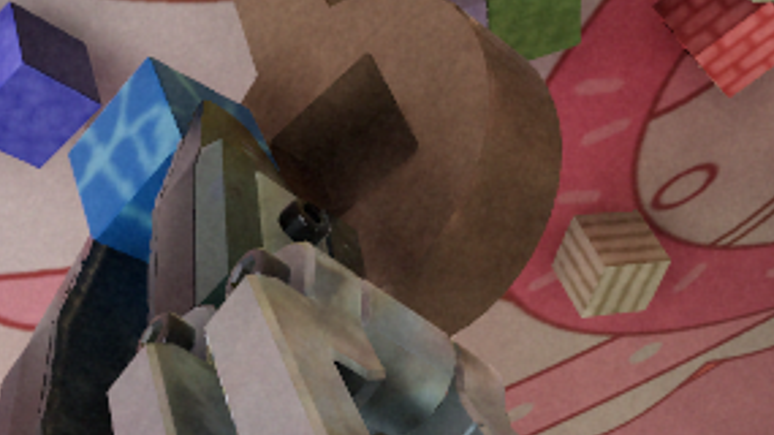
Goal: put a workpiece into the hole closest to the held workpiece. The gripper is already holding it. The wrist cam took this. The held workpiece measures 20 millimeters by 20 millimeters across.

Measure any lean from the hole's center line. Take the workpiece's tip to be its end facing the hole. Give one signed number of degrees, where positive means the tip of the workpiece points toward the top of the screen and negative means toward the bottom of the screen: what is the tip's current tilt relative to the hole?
2

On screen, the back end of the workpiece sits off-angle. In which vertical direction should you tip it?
Up

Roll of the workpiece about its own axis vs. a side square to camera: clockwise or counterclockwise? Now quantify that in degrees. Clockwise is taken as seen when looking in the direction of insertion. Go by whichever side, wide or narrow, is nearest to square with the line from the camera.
Clockwise, 27 degrees

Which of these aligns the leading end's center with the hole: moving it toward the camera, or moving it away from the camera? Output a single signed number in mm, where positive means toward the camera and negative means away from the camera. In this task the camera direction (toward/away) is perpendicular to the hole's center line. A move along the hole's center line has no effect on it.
6.2

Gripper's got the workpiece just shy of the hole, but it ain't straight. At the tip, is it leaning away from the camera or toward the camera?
Toward

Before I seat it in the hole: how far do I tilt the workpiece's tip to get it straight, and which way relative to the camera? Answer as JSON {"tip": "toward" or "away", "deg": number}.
{"tip": "away", "deg": 3}
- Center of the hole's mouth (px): (339, 144)
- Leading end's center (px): (228, 197)
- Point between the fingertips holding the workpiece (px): (176, 161)
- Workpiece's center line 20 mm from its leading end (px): (119, 146)
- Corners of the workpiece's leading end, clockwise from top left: (252, 107), (293, 193), (203, 291), (170, 201)
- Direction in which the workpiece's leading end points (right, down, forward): [0.73, 0.39, 0.56]
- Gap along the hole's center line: 8.2 mm
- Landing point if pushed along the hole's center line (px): (266, 217)
